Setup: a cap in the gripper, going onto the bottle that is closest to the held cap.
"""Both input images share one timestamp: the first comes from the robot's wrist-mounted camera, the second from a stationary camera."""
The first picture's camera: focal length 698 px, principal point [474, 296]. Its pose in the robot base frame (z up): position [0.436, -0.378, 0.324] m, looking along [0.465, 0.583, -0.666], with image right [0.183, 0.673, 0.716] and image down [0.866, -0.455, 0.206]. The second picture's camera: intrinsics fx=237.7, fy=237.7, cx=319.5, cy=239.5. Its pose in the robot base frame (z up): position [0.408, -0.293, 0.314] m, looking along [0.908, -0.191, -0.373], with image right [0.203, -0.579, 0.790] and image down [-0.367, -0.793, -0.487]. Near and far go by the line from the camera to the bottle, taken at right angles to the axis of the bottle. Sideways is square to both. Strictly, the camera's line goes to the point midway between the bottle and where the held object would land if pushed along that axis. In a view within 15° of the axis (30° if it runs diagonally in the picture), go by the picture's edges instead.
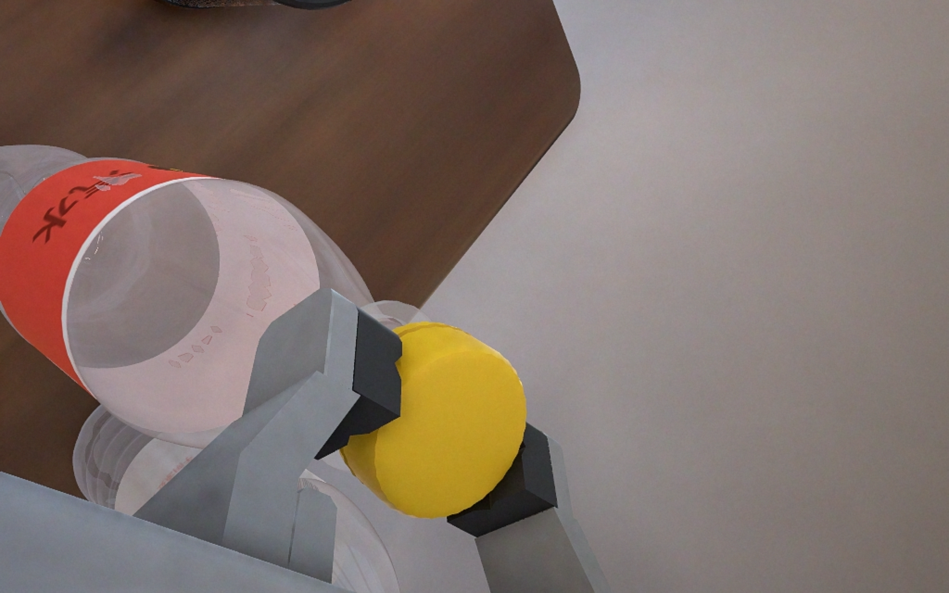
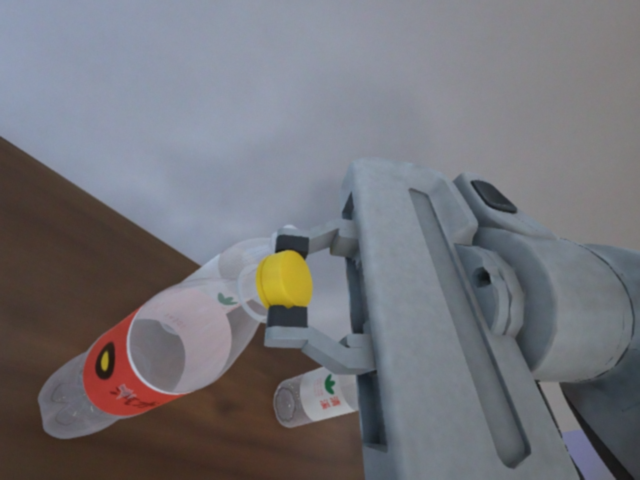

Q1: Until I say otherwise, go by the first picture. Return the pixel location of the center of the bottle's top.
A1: [383, 389]
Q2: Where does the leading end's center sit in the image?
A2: [414, 404]
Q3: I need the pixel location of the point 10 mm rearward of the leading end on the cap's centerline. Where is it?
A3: [443, 426]
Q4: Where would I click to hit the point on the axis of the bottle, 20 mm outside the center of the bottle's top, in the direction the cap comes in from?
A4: [458, 425]
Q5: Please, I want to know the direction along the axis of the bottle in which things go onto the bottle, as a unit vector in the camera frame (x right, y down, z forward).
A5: [-0.72, -0.21, 0.67]
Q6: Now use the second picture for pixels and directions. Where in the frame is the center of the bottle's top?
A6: [264, 291]
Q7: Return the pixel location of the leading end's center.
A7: [275, 284]
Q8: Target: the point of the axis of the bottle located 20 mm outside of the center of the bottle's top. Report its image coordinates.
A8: [291, 275]
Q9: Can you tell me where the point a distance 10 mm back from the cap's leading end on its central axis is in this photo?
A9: [291, 280]
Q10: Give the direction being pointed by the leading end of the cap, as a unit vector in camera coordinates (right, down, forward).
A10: [-0.88, 0.29, 0.38]
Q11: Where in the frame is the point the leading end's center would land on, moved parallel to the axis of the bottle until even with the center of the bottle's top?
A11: [264, 291]
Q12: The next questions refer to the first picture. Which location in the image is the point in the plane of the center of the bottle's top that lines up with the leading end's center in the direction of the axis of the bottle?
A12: [383, 390]
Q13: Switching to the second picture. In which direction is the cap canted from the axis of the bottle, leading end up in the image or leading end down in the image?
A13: up
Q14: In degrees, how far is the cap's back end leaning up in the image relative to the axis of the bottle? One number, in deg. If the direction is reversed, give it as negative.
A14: -12
